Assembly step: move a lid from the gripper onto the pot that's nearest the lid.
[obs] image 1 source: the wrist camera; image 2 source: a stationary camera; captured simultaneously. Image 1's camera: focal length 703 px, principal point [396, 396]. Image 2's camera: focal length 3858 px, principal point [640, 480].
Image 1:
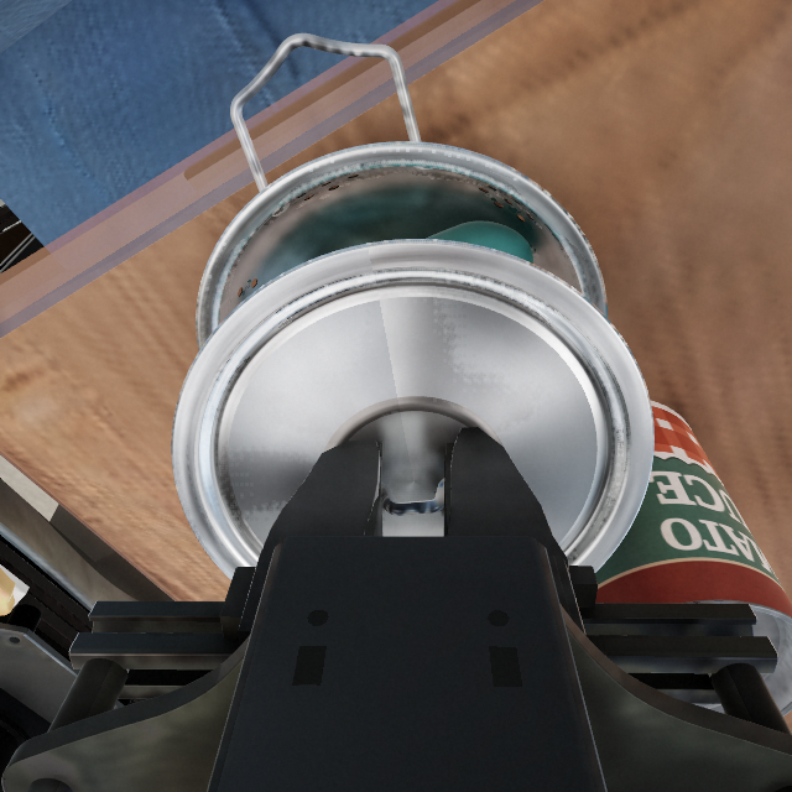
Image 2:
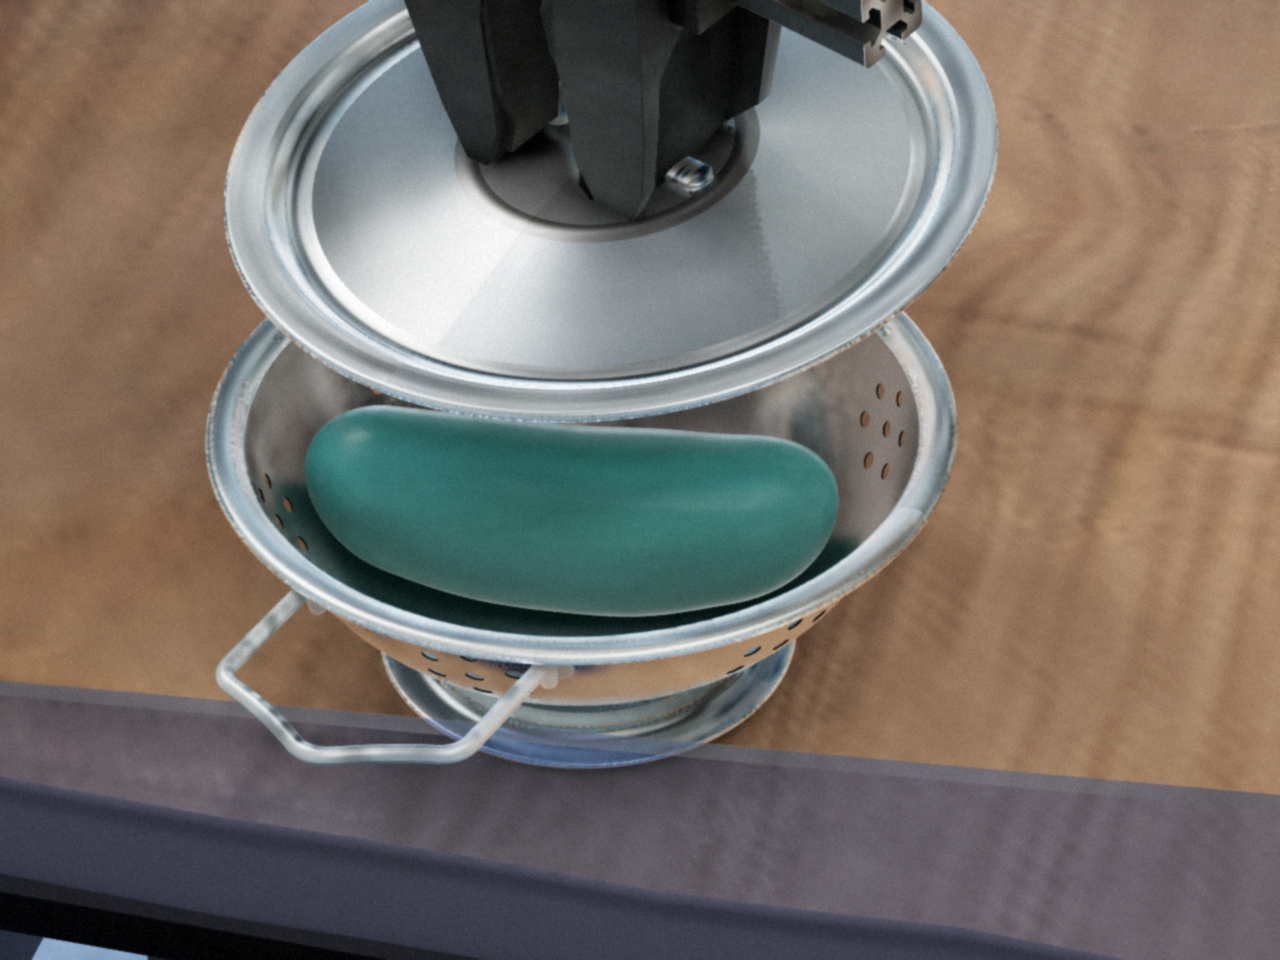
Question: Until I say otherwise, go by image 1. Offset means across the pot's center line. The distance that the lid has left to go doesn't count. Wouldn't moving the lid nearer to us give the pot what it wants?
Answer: Yes
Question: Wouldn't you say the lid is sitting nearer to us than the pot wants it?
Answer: No
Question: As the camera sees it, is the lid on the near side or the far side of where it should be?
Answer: the far side
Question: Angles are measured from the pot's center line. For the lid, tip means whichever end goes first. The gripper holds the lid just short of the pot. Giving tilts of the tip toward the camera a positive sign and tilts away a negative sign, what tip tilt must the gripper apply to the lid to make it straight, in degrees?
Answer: +8°
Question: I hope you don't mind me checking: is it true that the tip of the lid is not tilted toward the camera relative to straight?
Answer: Yes
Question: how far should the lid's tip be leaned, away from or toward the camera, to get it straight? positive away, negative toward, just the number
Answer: -8°
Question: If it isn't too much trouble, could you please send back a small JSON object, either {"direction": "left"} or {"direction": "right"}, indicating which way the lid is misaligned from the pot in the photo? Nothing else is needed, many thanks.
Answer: {"direction": "right"}
